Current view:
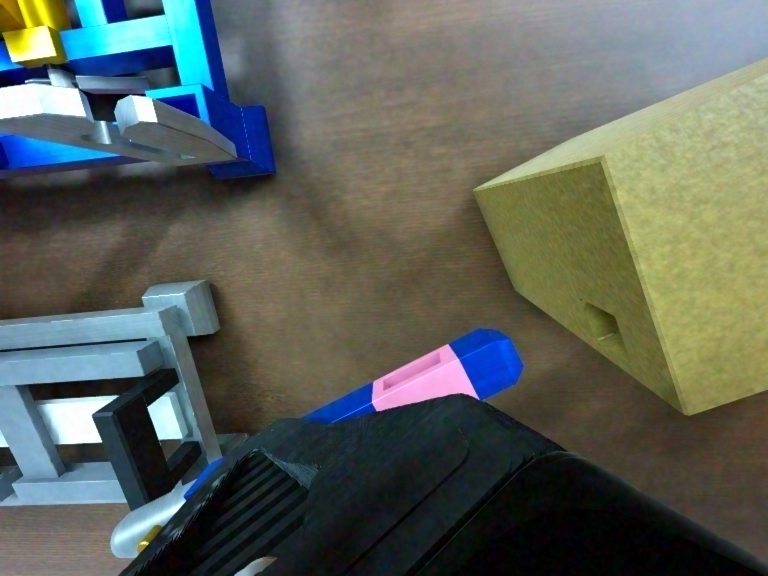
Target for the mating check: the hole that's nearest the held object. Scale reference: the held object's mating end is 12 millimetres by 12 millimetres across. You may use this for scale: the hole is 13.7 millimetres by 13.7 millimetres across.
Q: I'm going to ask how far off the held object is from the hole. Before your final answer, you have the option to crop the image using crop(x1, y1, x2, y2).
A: crop(360, 160, 690, 490)
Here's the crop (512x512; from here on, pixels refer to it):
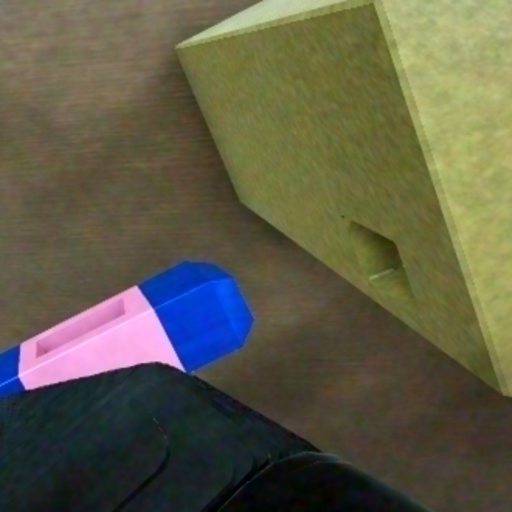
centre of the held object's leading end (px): [233, 290]
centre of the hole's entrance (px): [379, 263]
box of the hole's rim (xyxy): [341, 214, 422, 319]
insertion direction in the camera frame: [0.89, -0.43, -0.17]
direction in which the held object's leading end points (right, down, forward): [0.89, -0.46, -0.05]
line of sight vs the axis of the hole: 70°
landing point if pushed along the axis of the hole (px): [373, 232]

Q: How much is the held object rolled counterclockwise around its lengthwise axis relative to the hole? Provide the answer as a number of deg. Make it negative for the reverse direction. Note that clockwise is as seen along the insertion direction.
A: +6

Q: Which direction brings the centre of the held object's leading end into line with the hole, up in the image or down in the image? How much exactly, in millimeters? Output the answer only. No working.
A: down, 4.5 mm

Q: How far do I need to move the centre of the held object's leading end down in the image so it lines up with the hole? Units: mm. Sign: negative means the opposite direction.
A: +4.5

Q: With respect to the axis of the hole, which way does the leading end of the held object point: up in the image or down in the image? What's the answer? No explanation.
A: up

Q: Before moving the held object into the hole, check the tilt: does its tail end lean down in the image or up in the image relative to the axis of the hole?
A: down

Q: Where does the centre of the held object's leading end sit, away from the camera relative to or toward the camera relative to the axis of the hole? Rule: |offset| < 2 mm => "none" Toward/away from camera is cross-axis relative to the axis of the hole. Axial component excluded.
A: toward

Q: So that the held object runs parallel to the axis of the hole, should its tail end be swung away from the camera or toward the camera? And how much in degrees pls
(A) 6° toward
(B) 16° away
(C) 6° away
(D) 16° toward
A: C
